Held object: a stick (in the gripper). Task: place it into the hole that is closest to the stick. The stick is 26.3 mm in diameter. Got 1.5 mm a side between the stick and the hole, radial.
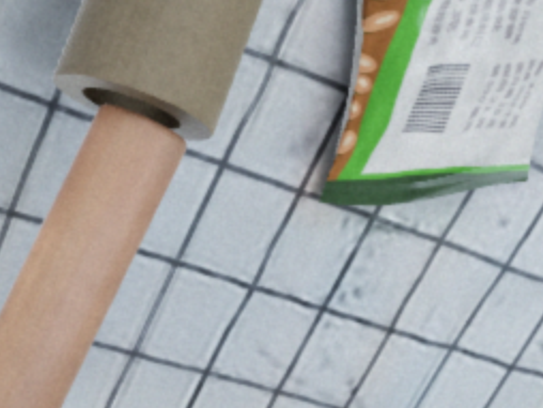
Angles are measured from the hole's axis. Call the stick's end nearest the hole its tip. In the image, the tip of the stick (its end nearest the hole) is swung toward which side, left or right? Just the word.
right

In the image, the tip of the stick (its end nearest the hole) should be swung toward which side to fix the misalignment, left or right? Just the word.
left

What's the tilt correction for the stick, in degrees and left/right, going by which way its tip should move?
5° left

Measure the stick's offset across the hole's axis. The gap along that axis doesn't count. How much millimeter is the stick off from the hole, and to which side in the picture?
5.1 mm to the right

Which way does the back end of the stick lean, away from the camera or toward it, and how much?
Away from the camera, 4 degrees.
